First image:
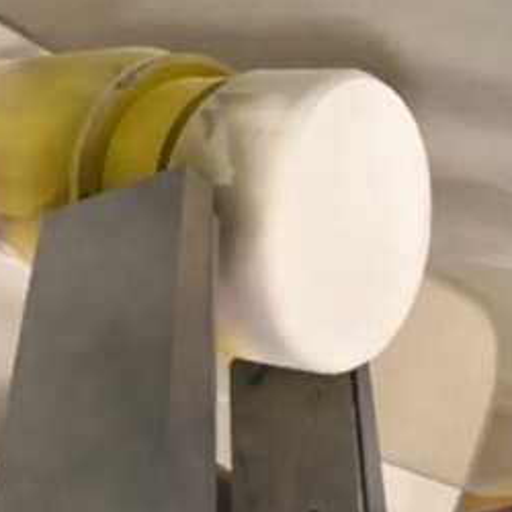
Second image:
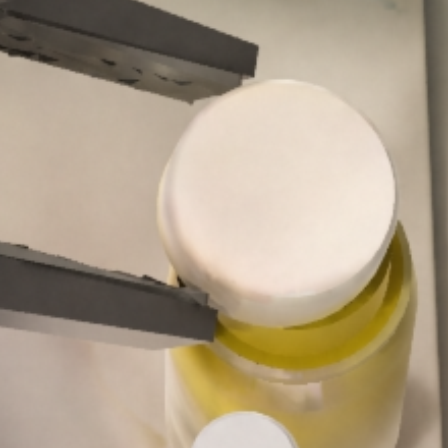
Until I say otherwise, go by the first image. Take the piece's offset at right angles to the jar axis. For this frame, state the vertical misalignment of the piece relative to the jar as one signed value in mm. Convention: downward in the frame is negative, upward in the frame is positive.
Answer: -2.8 mm

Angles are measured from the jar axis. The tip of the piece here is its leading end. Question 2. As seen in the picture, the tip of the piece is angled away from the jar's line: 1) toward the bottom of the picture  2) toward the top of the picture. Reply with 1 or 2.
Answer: 1

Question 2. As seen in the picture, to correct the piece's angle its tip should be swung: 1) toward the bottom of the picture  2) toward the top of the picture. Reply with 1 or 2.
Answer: 2

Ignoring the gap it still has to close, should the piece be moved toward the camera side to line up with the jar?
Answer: No

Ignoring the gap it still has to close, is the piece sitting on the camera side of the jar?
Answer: Yes

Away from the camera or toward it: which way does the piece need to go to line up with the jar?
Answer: away

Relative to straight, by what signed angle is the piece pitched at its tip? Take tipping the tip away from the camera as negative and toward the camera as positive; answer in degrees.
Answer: +9°

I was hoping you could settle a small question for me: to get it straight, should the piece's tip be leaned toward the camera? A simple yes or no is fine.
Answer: No
